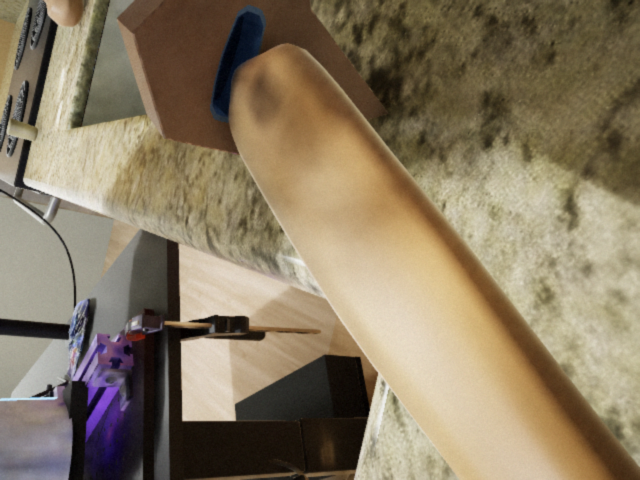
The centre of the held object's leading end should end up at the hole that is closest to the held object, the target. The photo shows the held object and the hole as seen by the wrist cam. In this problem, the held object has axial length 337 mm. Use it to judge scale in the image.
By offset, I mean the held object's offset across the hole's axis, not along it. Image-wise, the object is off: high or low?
Low
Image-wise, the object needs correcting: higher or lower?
Higher
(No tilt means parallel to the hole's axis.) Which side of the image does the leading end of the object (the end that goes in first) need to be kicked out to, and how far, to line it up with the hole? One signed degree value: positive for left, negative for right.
7°
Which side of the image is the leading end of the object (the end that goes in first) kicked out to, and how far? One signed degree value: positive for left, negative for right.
-7°
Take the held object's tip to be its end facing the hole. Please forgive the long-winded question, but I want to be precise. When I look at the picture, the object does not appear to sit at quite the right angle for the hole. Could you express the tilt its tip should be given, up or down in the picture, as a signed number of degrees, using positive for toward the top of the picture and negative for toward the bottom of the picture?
-4°
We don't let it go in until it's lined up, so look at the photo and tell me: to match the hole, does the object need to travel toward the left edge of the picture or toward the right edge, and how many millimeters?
Toward the left edge, 2 mm
